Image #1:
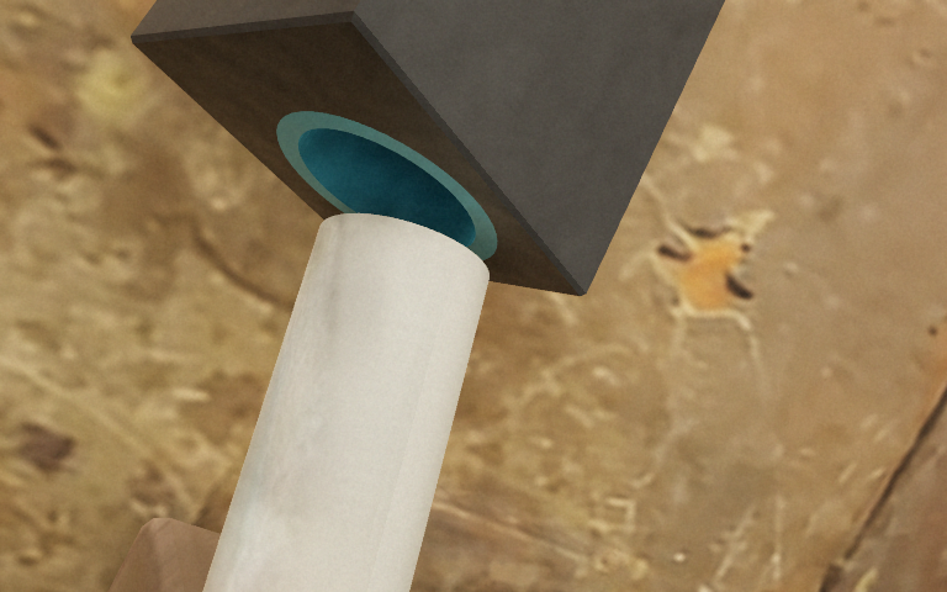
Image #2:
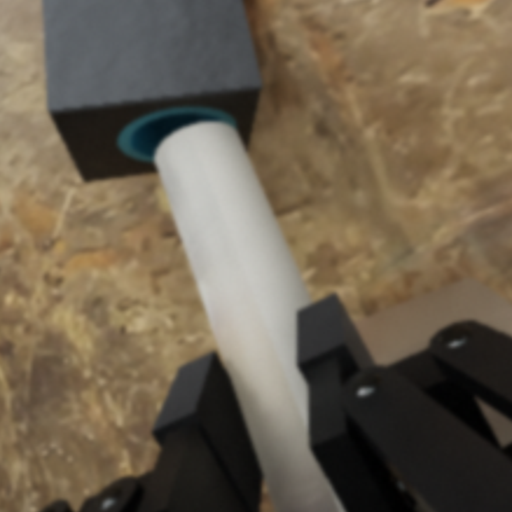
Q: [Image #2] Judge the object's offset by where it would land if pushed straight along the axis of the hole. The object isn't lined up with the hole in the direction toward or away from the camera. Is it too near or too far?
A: Too near

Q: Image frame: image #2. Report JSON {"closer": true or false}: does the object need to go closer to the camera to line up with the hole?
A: {"closer": false}

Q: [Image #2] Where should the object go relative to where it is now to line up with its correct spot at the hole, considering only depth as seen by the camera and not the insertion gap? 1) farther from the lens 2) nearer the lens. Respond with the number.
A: 1

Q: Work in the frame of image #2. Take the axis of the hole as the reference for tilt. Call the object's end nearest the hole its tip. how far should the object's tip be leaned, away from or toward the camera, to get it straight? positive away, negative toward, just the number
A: -8°

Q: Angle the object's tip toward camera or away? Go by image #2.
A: toward

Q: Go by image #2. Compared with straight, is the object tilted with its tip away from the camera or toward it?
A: It's tilted with its tip away from the camera.

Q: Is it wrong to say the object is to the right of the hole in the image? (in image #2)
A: No

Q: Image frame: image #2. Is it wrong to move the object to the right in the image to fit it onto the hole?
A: Yes

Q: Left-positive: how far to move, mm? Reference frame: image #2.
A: 3.5 mm

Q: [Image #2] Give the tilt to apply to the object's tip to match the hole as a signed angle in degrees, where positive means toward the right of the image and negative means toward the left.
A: +10°

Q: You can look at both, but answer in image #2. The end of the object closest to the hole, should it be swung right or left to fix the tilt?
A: It should be swung right.
